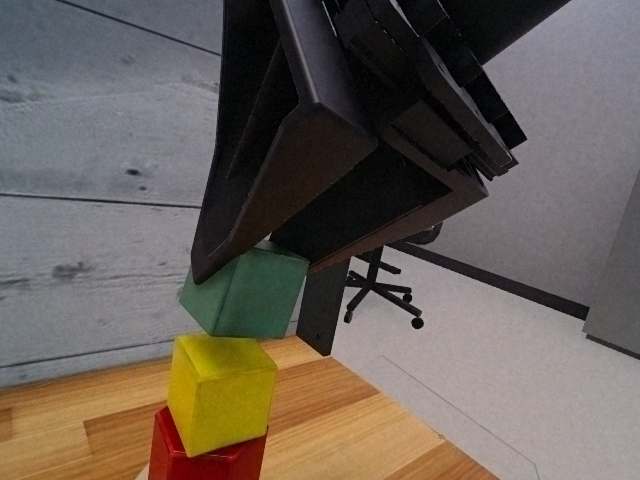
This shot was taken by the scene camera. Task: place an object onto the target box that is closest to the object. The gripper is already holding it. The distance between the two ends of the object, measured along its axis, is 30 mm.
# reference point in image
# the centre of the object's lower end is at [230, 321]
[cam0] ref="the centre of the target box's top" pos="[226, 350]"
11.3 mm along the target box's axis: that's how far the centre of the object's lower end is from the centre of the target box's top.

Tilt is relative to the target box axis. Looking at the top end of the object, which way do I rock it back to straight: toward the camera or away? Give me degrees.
Toward the camera, 7°

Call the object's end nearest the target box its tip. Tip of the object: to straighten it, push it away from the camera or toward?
Away

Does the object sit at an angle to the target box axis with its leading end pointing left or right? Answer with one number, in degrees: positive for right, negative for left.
-10

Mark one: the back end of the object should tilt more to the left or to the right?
left

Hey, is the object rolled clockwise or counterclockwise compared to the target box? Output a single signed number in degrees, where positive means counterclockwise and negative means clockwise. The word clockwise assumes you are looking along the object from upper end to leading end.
5

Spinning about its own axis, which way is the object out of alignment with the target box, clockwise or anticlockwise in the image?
It's out anticlockwise.

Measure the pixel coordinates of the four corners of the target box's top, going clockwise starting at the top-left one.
[175, 335], [247, 327], [279, 365], [198, 380]

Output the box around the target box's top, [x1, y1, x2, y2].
[175, 327, 279, 380]

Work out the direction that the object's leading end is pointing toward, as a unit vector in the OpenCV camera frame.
[-0.32, 0.94, 0.05]

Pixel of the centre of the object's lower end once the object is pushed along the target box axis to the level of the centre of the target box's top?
[226, 350]

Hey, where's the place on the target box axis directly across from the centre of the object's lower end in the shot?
[230, 321]
